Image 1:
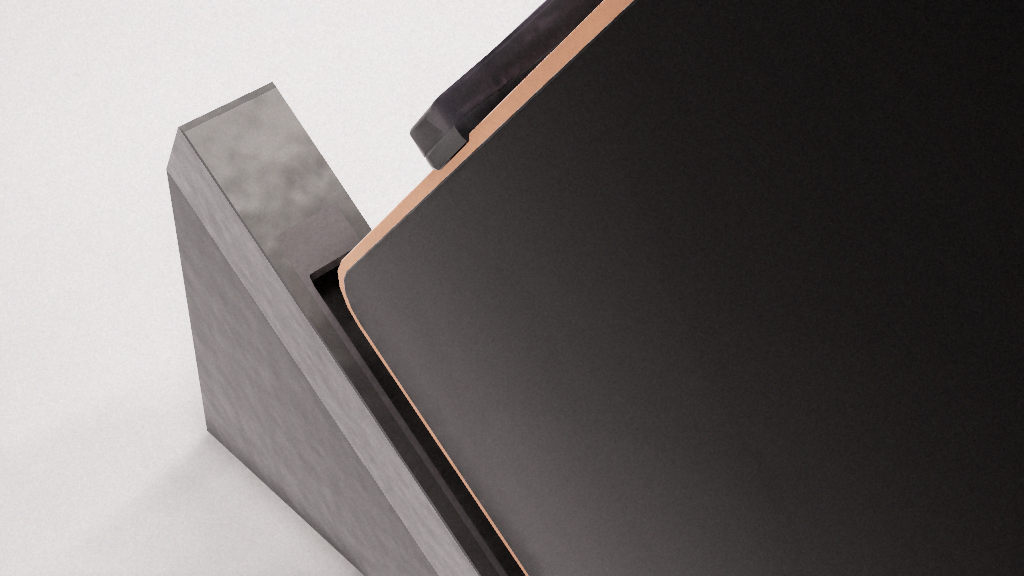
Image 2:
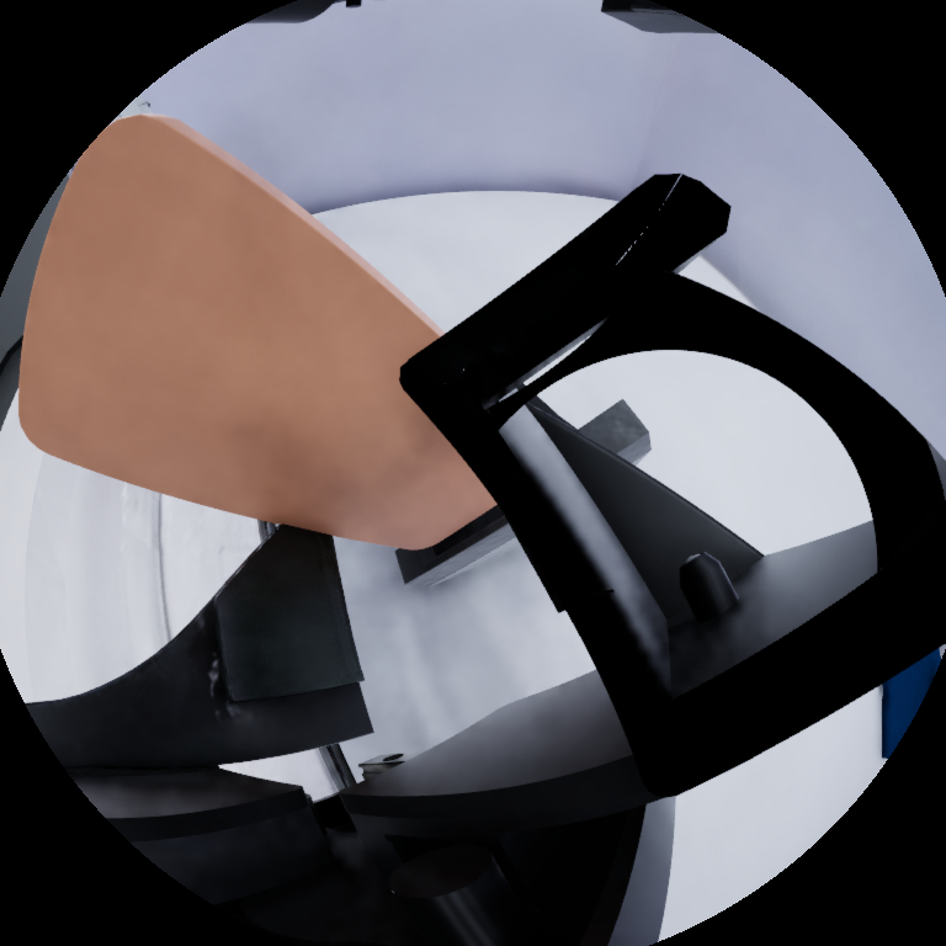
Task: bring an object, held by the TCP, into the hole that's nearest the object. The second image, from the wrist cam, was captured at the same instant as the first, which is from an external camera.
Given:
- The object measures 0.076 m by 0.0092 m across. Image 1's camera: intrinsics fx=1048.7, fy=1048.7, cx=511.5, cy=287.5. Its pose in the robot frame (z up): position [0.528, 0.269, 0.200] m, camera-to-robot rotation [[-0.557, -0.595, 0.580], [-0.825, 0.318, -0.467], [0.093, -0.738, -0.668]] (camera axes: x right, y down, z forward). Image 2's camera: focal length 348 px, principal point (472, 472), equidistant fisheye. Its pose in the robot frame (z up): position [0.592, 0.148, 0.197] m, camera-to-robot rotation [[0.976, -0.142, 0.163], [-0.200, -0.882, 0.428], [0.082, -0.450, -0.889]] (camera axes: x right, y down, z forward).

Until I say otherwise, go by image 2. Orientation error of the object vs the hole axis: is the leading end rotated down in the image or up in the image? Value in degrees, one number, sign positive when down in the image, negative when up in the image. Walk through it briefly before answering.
Leading end at (484, 501)
50 mm back along its center line: (407, 468)
If it were straight, that would be at (408, 465)
The difference has a component of 3.1 px down in the image
At about 3.17 px/mm, that's 3.1 / 3.17 = 1.0 mm
Its back end leans asin(1.0 / 50) = 1° that way, so its leading end points up in the image
Answer: -1

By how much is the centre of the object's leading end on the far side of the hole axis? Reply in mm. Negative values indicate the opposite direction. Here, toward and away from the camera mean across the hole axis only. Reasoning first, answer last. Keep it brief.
Image 2: leading end at (484, 501), hole at (497, 506)
Image 1: leading end at (470, 449), hole at (453, 442)
Let g be the gap along the axis, d the offset away from image 2's camera, and s the offset downward in image 2
s ≈ 0.7 mm
In image 2 it looks 5.8 mm out along the axis: 0.49 g + 0.87 d = 5.8
In image 1 it looks 2.3 mm out along the axis: 0.36 g - 0.58 d + 0.73 s = 2.3
Solving: g = 8.2 mm, d = 2.0 mm
Answer: 2.0

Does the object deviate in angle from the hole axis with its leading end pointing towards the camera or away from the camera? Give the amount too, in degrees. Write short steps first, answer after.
If it were straight, the object would be seen about 32° from end-on
It's seen about 32° from end-on
Its back end leans 32 - 32 = 0°
Answer: 0 deg

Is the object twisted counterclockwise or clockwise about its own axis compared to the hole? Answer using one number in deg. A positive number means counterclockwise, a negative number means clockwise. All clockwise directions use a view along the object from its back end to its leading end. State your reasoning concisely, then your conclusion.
Across its leading end, its midline runs from (428, 538) to (548, 458)
Matched to the hole, that would run from (428, 538) to (548, 458)
So it's rolled about 0°
Answer: 0
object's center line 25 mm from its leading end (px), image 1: (532, 431)
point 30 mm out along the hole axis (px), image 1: (521, 418)
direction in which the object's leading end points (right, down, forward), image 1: [-0.41, 0.24, 0.88]
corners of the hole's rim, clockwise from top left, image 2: (429, 537), (564, 448), (577, 467), (436, 556)
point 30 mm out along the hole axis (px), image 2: (461, 489)
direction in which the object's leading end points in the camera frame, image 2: [0.51, 0.27, 0.81]
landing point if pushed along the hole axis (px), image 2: (493, 505)
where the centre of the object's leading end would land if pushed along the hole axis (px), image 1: (453, 454)
